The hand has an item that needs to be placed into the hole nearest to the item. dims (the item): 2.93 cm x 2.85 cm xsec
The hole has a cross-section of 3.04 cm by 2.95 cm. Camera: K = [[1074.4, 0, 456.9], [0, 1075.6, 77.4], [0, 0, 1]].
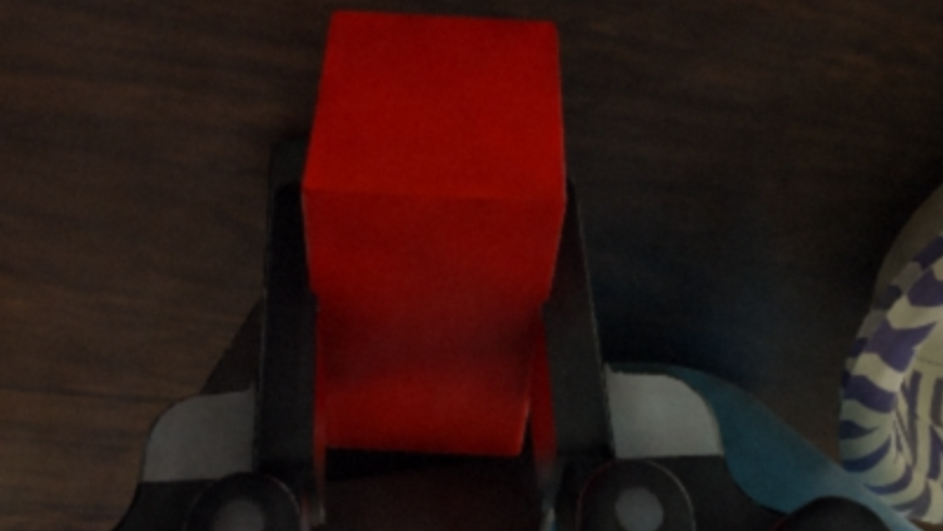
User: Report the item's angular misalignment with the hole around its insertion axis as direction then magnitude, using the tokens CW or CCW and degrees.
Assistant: CW 12
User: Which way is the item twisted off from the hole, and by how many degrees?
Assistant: Clockwise, 12°
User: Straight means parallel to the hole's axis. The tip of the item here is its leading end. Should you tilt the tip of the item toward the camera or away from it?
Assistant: toward
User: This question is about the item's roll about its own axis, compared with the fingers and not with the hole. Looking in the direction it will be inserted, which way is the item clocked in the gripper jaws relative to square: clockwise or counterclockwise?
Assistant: Clockwise
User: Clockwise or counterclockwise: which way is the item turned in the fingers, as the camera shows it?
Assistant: clockwise
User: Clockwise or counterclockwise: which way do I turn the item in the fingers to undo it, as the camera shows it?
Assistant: counterclockwise
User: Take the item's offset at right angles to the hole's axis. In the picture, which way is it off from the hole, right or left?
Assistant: right
